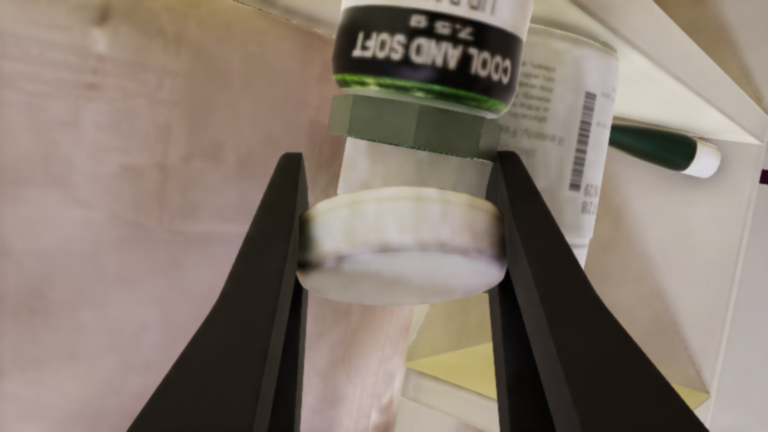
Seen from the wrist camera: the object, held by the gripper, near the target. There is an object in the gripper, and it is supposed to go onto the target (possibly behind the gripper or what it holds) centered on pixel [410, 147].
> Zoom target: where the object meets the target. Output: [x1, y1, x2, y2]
[250, 60, 560, 370]
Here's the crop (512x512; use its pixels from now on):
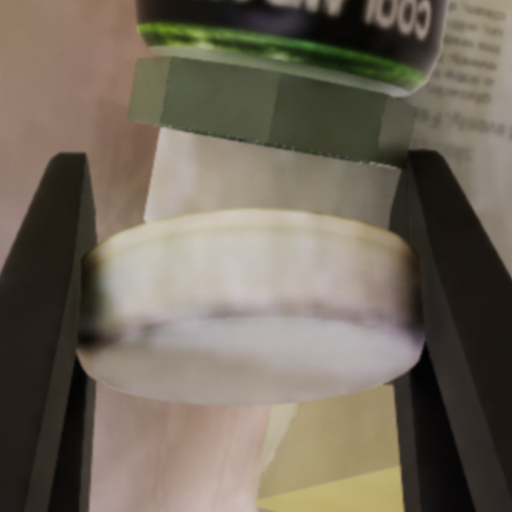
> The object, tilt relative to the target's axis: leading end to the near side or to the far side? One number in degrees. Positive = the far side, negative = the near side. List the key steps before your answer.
If it were straight, the object would be seen about 95° from end-on
It's seen about 70° from end-on
Its tail end leans 95 - 70 = 25° to the near side, so its leading end points to the far side
So: 25
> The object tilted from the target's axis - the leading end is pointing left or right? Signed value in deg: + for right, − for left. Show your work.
Leading end at [247, 273]
10 mm back along its center line: [250, 375]
If it were straight, that would be at [229, 375]
The difference has a component of 20.4 px right
At about 10.63 px/mm, that's 20.4 / 10.63 = 1.9 mm
Its tail end leans asin(1.9 / 10) = 11° that way, so its leading end points left
So: -11
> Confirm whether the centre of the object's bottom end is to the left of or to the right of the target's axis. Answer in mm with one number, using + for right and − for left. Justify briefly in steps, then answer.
Leading end at [247, 273], target at [265, 144]
Gap along the axis ≈ 12.4 mm
Pushed straight on, it lands at [270, 145]
Its miss has a component of 5.3 px right
Scale that way ≈ 10.42 px/mm
Offset = 5.3 / 10.42 = 0.5 mm
So: 0.5
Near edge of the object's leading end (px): [242, 205]
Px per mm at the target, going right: 10.3
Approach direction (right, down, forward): [0.18, -0.98, -0.08]
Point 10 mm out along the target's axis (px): [247, 245]
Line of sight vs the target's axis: 89°
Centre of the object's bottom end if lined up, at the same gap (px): [243, 269]
